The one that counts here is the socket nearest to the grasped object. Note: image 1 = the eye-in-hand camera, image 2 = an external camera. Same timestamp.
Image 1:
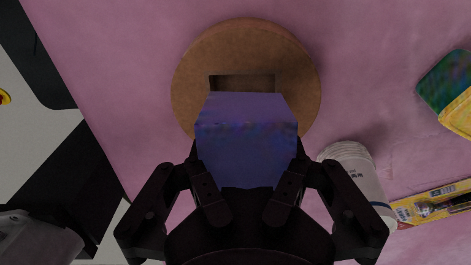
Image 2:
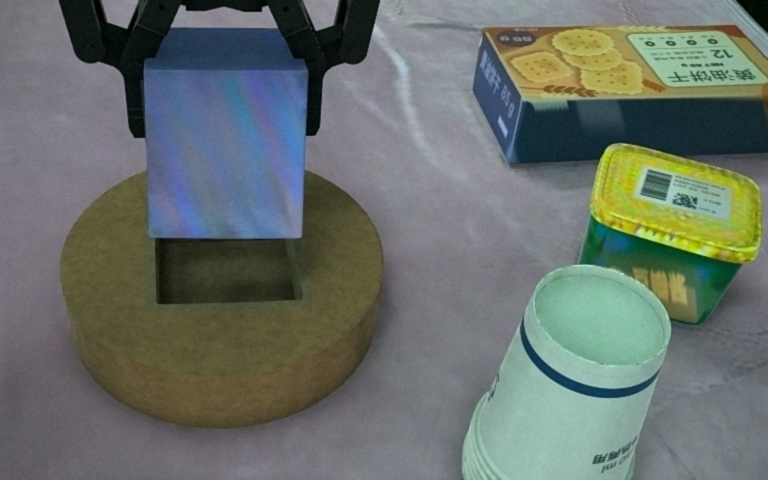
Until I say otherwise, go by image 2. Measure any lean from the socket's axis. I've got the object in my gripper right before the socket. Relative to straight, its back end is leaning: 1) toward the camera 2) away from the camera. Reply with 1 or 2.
2

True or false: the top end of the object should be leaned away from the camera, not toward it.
False

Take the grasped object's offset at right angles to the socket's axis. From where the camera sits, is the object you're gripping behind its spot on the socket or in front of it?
In front

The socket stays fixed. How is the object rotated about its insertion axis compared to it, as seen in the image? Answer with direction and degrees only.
clockwise 3 degrees
